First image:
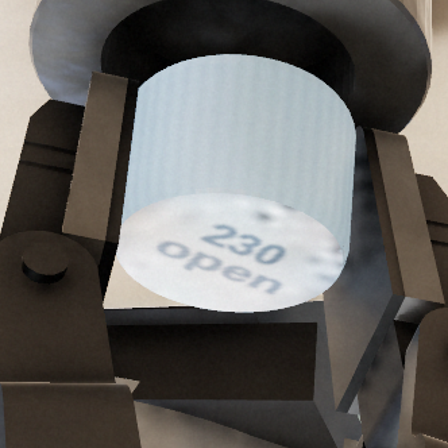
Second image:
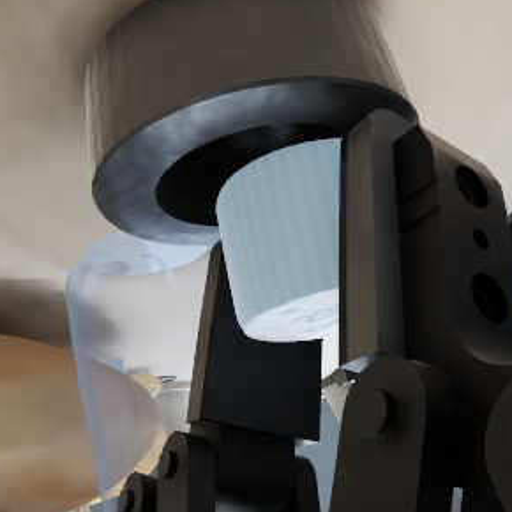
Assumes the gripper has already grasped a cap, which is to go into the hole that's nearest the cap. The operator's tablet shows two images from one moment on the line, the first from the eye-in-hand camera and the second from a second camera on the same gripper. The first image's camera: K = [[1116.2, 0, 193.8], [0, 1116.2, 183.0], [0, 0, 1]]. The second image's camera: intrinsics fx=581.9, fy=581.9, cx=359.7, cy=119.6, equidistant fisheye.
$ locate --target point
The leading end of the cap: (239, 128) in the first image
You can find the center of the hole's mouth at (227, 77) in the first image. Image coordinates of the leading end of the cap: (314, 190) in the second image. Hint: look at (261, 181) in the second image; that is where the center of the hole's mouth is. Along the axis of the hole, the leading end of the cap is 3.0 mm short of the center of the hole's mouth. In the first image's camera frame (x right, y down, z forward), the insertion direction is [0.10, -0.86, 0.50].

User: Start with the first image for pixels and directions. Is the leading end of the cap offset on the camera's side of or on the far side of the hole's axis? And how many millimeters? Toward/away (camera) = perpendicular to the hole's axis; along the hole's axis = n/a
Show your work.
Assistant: The first image: leading end at (239, 128), hole at (227, 77)
The second image: leading end at (314, 190), hole at (261, 181)
Let g be the gap along the axis, d the offset away from the first image's camera, and s the offset to the right in the first image
s ≈ 2.5 mm
In the first image it looks 7.2 mm out along the axis: 0.81 g + 0.59 d - 0.01 s = 7.2
In the second image it looks 8.4 mm across the axis (right is positive): 0.88 d + 0.48 s = 8.4
Solving: g = 3.0 mm, d = 8.2 mm
Final answer: 8.2 mm to the far side
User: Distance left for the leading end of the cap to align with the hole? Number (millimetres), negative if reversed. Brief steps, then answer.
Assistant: Leading end at (239, 128), hole at (227, 77)
Gap along the axis ≈ 3.0 mm
Pushed straight in, it lands at (241, 111)
Its miss has a component of 17.3 px right
Scale that way ≈ 6.87 px/mm
Offset = 17.3 / 6.87 = 2.5 mm
Final answer: +2.5
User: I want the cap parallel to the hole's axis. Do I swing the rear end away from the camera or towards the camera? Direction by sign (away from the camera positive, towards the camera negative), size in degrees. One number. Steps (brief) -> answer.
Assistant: Leading end at (239, 128)
20 mm back along its center line: (229, 243)
If it were straight, that would be at (227, 248)
The difference has a component of 4.7 px towards the camera
At about 3.33 px/mm, that's 4.7 / 3.33 = 1.4 mm
Its rear end leans asin(1.4 / 20) = 4° that way, so its leading end points away from the camera
Final answer: +4
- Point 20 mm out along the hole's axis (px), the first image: (213, 198)
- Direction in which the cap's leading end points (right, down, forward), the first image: [0.09, -0.82, 0.56]
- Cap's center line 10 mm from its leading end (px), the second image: (326, 243)
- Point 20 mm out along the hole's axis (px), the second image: (290, 293)
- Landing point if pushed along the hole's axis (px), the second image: (309, 174)
